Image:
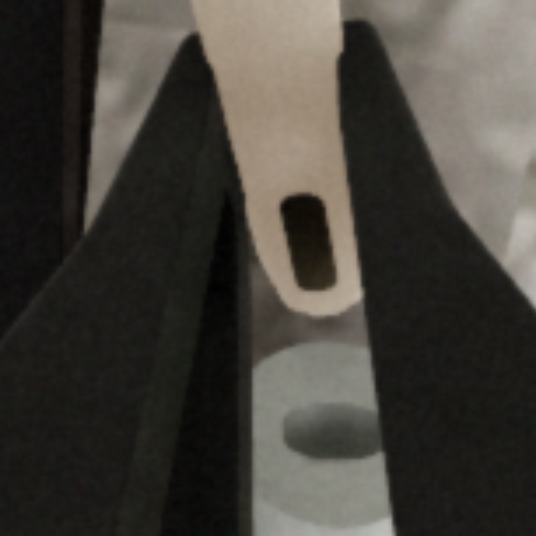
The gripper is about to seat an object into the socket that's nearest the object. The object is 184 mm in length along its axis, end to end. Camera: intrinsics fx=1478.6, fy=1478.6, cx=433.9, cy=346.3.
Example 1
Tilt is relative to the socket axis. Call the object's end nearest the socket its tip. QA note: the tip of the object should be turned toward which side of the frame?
Left
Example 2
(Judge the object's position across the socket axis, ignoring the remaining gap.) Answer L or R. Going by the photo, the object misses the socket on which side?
L
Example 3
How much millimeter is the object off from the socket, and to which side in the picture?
5 mm to the left
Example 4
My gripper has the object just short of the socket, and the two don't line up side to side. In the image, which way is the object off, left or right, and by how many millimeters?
Left, 5 mm
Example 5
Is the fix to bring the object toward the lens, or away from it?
Toward the lens, 1 mm.
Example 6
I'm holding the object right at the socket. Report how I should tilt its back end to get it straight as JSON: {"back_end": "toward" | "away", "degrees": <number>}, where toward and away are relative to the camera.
{"back_end": "away", "degrees": 4}
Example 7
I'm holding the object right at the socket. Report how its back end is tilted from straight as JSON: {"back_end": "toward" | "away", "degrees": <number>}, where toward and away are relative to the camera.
{"back_end": "toward", "degrees": 4}
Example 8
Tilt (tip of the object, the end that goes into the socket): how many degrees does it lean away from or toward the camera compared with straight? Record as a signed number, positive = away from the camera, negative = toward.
4°
